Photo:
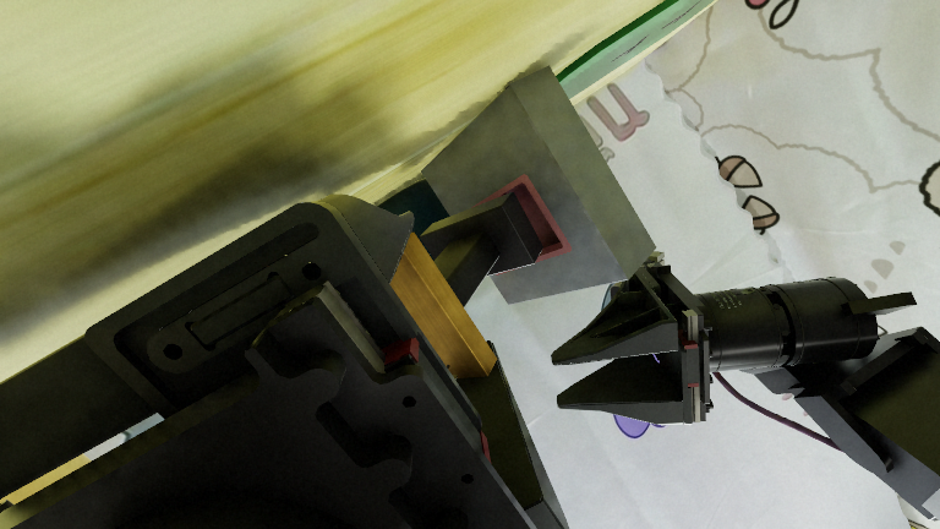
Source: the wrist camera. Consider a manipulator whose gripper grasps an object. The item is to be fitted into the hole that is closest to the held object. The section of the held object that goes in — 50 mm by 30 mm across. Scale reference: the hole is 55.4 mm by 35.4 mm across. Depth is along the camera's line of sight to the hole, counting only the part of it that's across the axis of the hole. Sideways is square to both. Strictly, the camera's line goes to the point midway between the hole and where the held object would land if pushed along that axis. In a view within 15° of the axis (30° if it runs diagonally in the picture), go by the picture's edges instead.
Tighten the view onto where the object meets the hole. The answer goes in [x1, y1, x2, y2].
[290, 90, 590, 390]
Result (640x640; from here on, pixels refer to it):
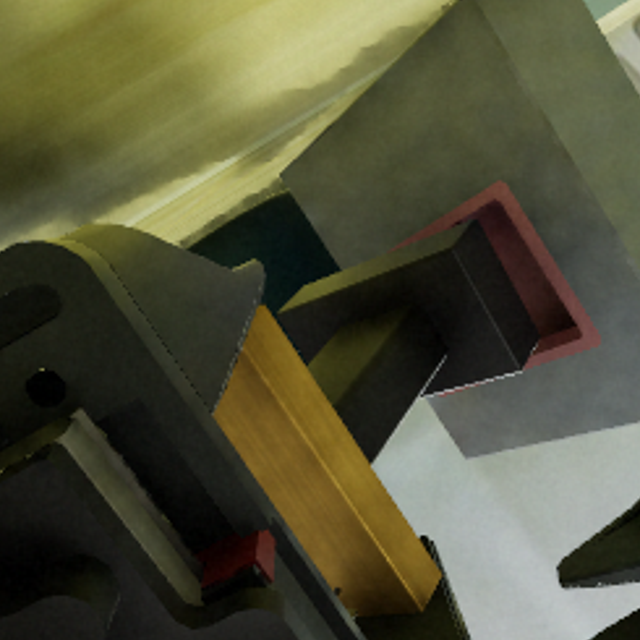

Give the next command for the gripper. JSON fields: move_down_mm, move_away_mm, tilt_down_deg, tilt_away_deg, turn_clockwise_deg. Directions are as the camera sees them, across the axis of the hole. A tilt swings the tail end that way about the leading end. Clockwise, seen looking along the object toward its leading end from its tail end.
{"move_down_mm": 5.7, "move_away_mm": 5.8, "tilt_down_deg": -10, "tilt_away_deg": 15, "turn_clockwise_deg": -10}

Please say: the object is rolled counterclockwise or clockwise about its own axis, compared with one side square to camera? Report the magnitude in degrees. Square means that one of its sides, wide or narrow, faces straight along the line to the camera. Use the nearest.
Clockwise, 27°

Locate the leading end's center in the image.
[417, 309]

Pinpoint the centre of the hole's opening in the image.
[466, 303]

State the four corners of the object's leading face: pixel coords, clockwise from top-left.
[303, 285], [478, 215], [544, 337], [367, 386]

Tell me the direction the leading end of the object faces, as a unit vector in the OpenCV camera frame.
[0.42, -0.56, 0.72]

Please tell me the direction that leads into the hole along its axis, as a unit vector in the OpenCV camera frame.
[0.67, -0.52, 0.53]

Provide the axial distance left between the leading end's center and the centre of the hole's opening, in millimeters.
16.8 mm

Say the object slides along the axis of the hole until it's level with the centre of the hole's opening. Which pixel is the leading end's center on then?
[464, 274]
